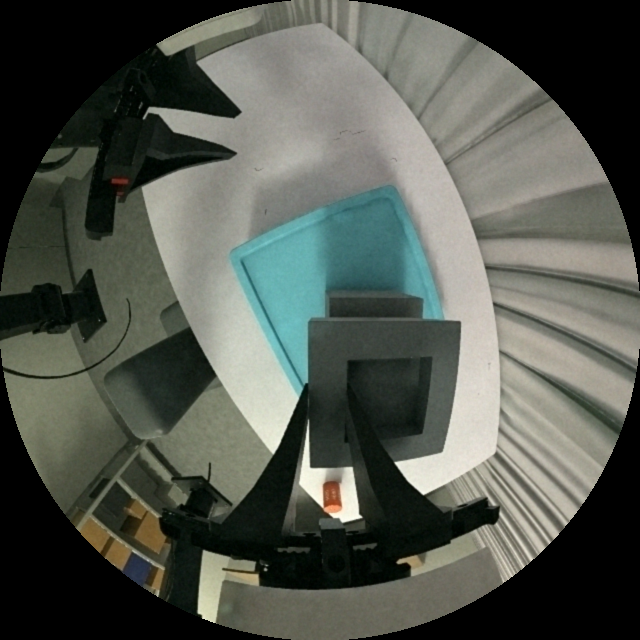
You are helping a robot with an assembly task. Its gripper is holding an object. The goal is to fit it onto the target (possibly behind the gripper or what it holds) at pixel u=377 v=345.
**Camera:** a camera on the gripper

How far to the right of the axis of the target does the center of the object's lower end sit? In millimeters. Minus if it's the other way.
-16.7
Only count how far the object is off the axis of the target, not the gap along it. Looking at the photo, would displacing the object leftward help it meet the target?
No
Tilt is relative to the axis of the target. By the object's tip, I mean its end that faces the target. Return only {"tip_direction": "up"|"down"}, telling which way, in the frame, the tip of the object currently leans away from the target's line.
{"tip_direction": "down"}
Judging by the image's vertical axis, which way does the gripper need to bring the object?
Up
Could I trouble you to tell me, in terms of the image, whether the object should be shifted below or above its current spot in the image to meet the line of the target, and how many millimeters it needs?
Above, 16.6 mm
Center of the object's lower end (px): x=361, y=367
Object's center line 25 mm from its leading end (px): x=367, y=375
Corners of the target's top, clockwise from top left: x=328, y=297, x=424, y=297, x=414, y=384, x=328, y=390
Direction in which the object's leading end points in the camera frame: [-0.02, -0.03, 1.00]
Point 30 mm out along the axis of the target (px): x=387, y=357
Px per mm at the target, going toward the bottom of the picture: 1.0
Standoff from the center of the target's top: 10.9 mm
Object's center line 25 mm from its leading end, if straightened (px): x=367, y=380
